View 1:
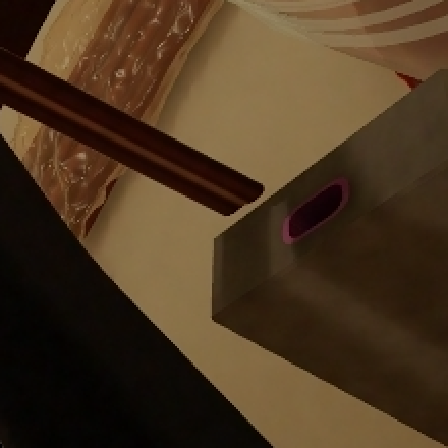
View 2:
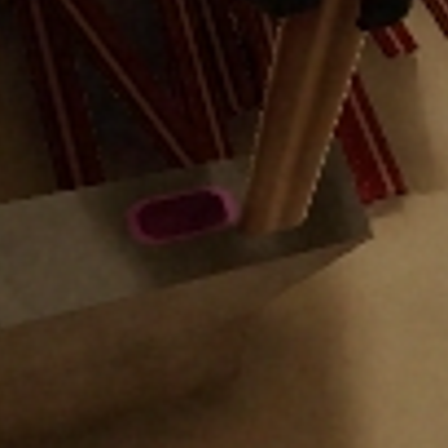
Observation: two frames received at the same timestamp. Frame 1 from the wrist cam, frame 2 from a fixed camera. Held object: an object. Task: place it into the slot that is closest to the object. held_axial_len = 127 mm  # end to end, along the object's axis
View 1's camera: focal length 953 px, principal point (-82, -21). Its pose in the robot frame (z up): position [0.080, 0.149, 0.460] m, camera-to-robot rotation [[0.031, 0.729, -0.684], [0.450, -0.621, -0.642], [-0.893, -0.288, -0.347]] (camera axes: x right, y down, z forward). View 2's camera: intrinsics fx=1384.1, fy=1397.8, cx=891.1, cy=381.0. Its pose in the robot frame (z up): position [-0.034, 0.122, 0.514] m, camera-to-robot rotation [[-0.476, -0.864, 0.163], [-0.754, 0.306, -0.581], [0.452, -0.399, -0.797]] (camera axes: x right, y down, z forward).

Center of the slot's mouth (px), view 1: (314, 211)
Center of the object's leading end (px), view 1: (242, 200)
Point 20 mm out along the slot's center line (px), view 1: (144, 116)
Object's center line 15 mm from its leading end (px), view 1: (131, 143)
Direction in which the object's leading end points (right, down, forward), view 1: [0.85, 0.45, 0.27]
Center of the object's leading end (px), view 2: (271, 223)
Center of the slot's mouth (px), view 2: (182, 214)
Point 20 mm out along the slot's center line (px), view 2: (232, 165)
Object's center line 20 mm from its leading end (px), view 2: (291, 146)
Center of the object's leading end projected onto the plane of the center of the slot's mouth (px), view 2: (261, 231)
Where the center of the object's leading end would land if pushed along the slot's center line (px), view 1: (272, 216)
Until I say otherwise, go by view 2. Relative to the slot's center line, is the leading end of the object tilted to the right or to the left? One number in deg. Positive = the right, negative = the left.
9
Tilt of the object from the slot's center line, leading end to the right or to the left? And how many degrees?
9° right
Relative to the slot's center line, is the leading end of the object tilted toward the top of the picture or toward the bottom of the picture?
Down
